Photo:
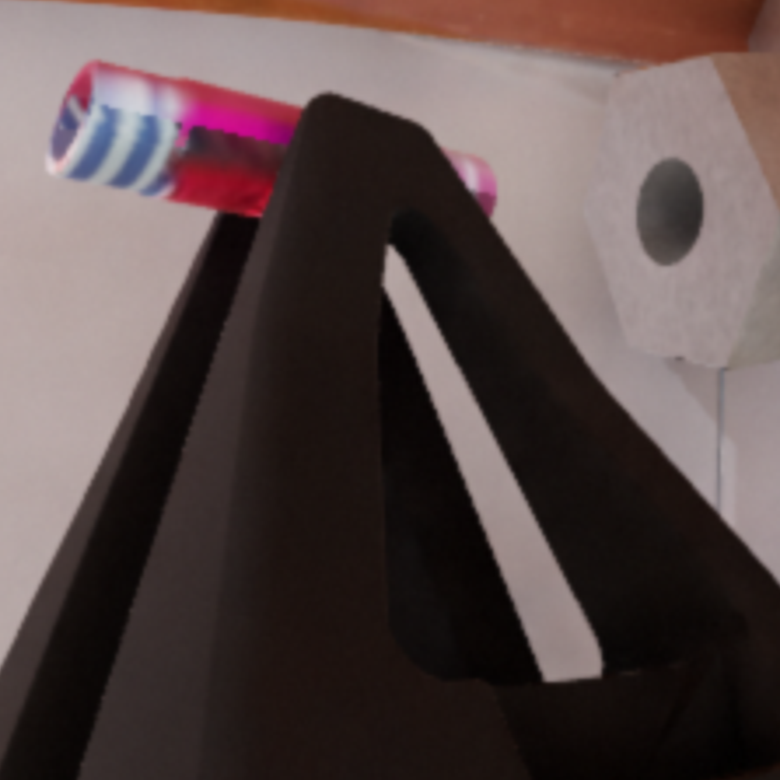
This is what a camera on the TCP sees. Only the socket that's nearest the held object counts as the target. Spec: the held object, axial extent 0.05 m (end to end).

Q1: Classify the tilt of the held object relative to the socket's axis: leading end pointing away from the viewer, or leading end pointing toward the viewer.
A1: away
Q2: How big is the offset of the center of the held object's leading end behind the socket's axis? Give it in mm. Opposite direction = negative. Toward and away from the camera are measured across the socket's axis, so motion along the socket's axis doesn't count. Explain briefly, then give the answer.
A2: Leading end at (463, 202), socket at (668, 212)
Gap along the axis ≈ 29.8 mm
Pushed straight in, it lands at (663, 187)
Its miss has a component of 2.3 px away from the viewer
Scale that way ≈ 4.3 px/mm
Offset = 2.3 / 4.3 = 0.5 mm
So: +0.5
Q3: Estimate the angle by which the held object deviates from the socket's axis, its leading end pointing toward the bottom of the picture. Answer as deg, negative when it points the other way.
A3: +12
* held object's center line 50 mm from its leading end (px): (68, 116)
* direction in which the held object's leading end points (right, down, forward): [0.82, 0.16, 0.55]
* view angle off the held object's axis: 49°
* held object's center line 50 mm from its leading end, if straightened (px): (39, 234)
